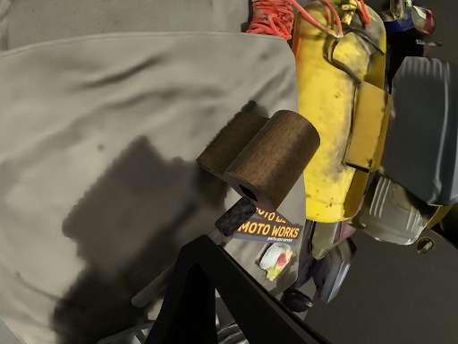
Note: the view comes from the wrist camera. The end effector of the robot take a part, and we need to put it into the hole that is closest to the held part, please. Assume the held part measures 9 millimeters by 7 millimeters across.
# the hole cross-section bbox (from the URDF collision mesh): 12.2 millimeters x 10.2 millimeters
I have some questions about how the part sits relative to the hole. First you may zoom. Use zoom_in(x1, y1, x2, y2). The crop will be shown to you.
zoom_in(200, 160, 310, 270)
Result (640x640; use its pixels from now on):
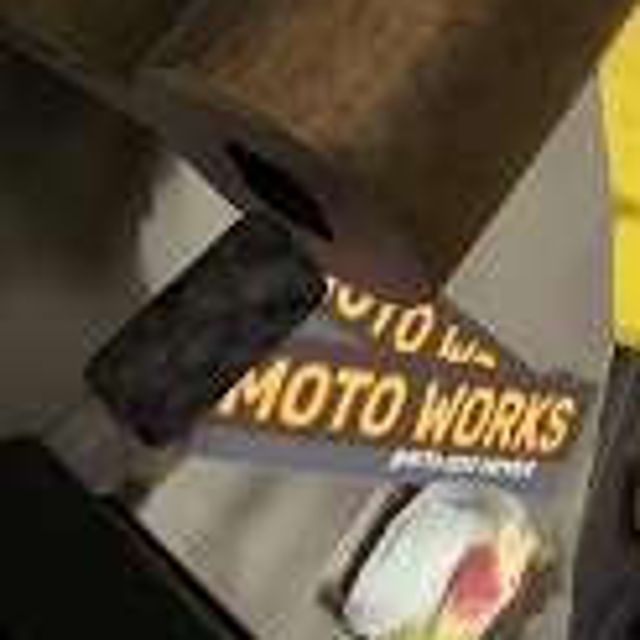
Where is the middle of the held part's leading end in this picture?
[298, 244]
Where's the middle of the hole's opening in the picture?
[279, 192]
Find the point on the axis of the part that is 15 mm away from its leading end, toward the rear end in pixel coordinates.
[160, 374]
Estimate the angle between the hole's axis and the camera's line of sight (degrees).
75
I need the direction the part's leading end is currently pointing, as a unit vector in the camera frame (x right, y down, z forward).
[0.73, -0.67, 0.11]
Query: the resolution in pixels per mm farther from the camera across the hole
2.9
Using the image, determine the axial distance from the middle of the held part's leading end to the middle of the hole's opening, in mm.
4.9
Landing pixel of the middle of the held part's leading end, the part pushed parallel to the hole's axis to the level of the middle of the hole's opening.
[334, 197]
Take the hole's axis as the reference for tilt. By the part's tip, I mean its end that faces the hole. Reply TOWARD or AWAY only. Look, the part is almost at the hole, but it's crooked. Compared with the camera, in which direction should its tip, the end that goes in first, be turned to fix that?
AWAY
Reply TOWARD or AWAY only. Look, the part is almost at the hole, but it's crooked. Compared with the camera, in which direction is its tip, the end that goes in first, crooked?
TOWARD
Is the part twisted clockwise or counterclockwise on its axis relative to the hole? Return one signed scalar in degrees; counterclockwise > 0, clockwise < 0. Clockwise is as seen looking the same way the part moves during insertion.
6
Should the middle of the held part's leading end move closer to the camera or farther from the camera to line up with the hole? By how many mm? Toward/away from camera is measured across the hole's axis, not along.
9.6 mm farther
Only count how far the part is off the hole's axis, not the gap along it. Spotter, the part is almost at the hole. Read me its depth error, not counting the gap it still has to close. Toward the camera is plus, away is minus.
+9.6 mm
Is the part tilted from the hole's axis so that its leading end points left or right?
Right
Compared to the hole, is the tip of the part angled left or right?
Right.
